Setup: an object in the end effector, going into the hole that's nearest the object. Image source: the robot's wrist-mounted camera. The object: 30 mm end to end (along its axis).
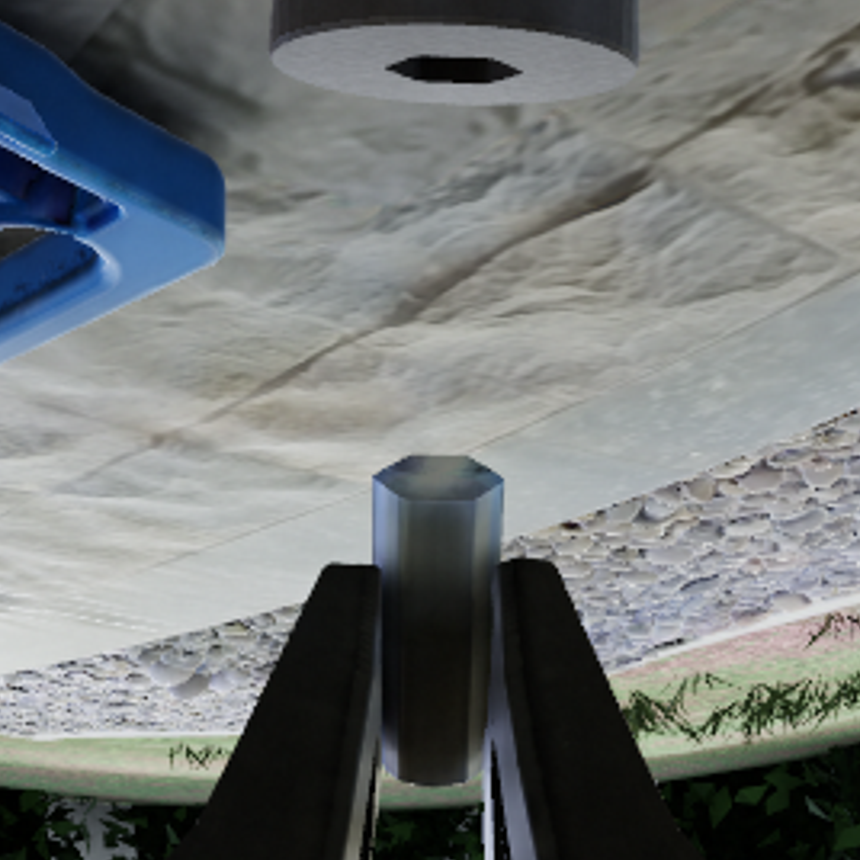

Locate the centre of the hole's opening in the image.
[453, 70]
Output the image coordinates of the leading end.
[438, 471]
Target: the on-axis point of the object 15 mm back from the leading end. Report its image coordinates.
[435, 626]
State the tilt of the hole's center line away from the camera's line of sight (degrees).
78
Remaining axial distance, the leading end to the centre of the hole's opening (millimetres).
34.8 mm
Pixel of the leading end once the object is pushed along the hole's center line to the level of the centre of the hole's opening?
[452, 65]
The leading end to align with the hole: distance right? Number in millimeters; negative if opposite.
0.1
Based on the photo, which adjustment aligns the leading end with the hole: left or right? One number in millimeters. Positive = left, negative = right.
-0.1
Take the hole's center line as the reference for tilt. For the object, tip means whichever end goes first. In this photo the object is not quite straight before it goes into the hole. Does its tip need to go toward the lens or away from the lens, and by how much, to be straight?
Away from the lens, 14°
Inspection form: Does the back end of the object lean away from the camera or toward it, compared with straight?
The back end leans 14° away from the camera.
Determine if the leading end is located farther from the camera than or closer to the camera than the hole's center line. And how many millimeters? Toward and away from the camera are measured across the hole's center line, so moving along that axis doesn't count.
2.0 mm closer
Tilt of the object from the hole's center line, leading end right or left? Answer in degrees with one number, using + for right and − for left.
0
